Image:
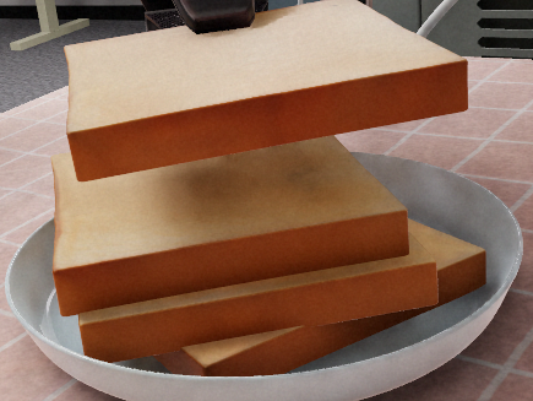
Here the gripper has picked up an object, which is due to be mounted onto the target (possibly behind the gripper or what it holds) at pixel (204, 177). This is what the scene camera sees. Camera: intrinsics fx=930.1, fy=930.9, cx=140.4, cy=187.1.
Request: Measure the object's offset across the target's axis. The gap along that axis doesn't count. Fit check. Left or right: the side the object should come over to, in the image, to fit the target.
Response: Left

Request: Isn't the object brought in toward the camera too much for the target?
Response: Yes

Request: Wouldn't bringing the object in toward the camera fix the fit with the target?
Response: No
